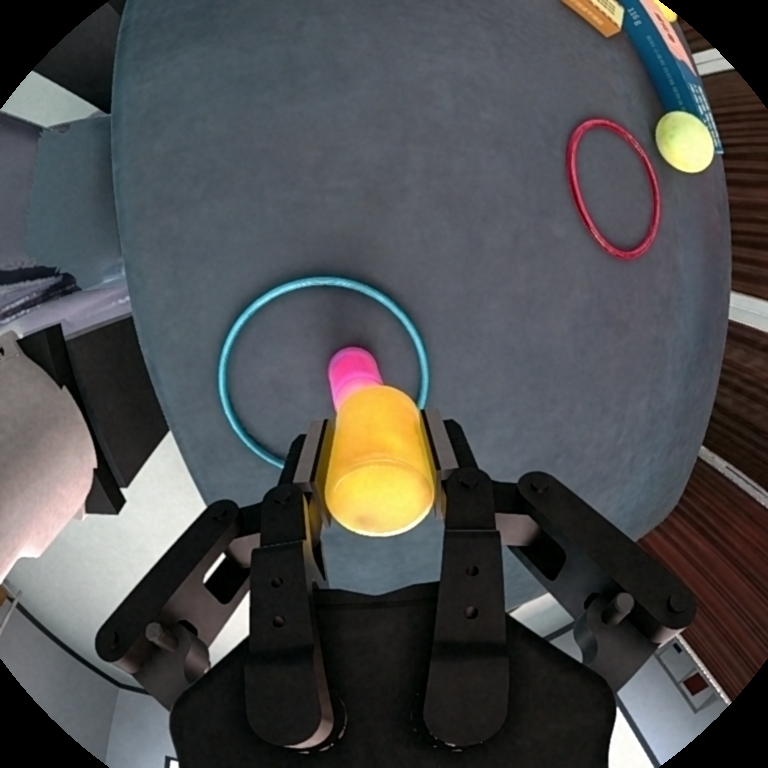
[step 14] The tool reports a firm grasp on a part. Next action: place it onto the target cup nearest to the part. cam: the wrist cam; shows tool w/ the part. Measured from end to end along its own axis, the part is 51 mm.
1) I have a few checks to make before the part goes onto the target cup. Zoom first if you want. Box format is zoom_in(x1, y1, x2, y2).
zoom_in(270, 350, 490, 570)
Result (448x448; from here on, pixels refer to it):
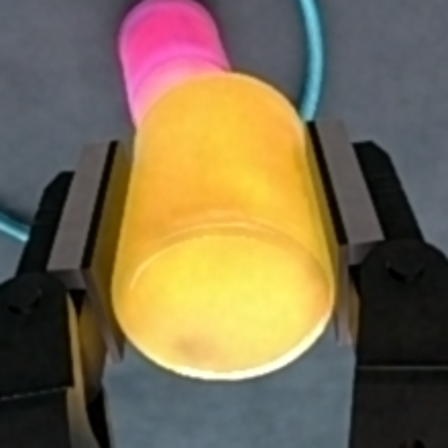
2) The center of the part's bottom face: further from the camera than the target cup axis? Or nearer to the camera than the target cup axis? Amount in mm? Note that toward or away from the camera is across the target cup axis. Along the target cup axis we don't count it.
1.0 mm nearer
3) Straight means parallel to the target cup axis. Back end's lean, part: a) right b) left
b
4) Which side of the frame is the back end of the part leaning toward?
Left
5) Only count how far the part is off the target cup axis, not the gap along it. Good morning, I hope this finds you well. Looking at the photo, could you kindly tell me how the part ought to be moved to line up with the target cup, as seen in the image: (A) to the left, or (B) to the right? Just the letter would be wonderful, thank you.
A
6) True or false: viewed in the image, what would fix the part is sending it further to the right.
False
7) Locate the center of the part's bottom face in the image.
(220, 152)
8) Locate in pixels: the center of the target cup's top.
(187, 109)
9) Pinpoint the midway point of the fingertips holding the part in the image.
(218, 189)
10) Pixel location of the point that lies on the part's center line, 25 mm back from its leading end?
(221, 215)
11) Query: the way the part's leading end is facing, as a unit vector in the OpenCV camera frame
[-0.02, -0.36, 0.93]
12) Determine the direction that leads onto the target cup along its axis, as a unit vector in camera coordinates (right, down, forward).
[-0.18, -0.35, 0.92]
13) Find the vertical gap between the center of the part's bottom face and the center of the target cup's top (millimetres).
28.4
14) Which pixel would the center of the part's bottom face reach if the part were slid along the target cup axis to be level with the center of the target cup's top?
(202, 100)
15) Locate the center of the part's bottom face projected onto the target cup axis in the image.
(202, 161)
